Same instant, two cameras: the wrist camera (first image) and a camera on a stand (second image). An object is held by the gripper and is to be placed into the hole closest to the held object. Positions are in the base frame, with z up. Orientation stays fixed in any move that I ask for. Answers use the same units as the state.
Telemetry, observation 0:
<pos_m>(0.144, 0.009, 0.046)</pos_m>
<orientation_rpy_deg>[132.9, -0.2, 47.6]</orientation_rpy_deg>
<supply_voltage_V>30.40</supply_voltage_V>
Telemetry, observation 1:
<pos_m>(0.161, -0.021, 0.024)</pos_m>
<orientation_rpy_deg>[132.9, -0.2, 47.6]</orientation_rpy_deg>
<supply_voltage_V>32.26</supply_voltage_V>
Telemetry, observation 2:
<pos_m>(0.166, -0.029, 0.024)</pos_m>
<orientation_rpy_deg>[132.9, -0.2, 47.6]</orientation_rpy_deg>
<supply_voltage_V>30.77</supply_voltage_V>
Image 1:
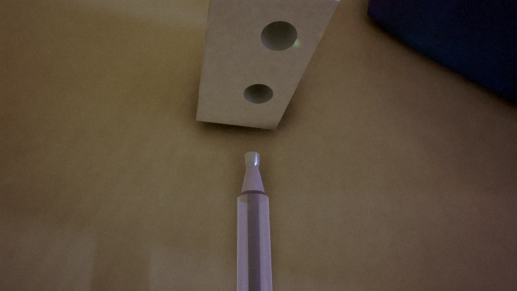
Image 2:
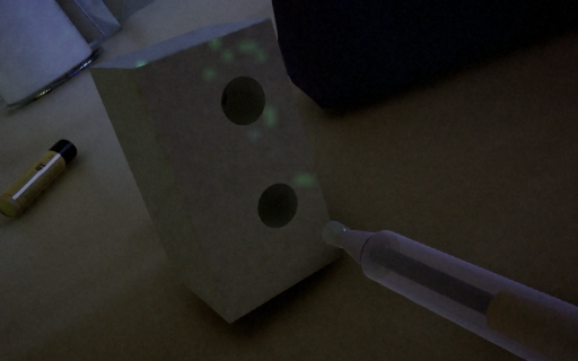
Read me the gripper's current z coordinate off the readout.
0.024 m

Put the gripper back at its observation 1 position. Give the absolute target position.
(0.161, -0.021, 0.024)

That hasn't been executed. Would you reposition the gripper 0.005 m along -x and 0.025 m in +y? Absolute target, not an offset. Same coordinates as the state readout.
(0.161, -0.004, 0.024)
